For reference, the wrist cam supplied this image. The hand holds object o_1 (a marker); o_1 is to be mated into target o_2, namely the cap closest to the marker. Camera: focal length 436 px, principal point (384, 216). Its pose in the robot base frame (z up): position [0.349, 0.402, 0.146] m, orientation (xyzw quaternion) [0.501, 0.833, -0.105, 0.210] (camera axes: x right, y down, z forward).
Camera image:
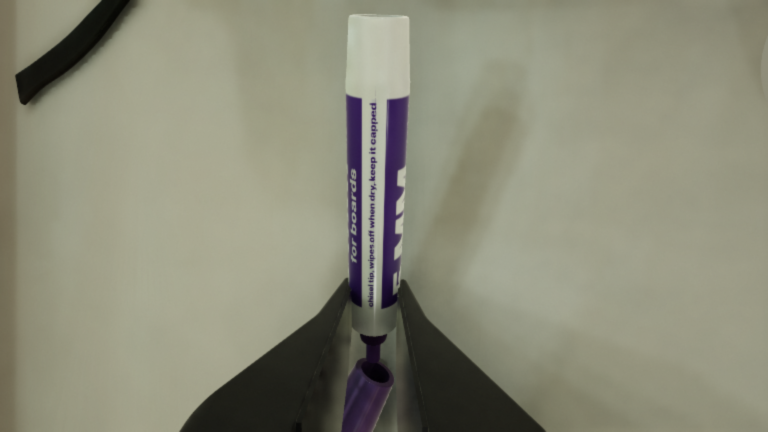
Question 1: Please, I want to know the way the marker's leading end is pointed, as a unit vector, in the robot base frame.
[0.90, 0.23, -0.36]

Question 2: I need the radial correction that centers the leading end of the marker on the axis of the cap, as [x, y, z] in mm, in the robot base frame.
[0.0, 1.9, -1.7]

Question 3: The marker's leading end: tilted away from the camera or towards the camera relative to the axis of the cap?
away

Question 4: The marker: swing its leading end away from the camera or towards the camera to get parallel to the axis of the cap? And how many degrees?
towards, 18 degrees

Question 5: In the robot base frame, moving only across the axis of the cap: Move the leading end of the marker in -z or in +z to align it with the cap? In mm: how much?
-z, 1.7 mm

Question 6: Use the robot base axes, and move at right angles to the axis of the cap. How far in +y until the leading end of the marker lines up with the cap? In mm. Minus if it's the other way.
1.9

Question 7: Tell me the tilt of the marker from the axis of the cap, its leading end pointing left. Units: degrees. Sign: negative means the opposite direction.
-19

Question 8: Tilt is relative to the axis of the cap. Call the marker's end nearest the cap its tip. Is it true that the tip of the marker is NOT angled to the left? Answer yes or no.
yes
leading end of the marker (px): (373, 362)
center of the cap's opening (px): (375, 371)
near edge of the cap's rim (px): (371, 379)
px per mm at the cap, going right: 2.8
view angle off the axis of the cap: 58 degrees
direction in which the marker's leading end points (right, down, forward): [-0.02, 0.89, 0.45]
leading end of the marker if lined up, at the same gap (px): (379, 363)
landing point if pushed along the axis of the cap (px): (369, 370)
